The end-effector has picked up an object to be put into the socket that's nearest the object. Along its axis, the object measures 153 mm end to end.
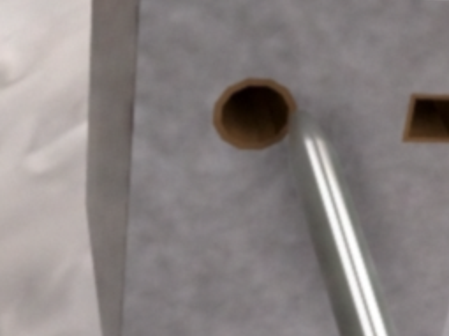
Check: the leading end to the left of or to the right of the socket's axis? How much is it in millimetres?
Right, 4.3 mm

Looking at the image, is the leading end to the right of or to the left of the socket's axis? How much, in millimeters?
Right, 4.3 mm

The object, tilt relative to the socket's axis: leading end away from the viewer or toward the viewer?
Toward

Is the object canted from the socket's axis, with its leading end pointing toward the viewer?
Yes

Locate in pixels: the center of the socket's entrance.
(255, 114)

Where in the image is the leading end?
(299, 118)

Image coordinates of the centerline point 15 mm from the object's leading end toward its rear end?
(332, 222)

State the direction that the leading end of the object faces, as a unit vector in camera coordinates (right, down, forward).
[-0.28, -0.75, 0.59]

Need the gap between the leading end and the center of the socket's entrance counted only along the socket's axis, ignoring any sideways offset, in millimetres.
3.0 mm

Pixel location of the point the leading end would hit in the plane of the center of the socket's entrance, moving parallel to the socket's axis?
(294, 102)

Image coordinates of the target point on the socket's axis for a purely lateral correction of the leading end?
(259, 130)
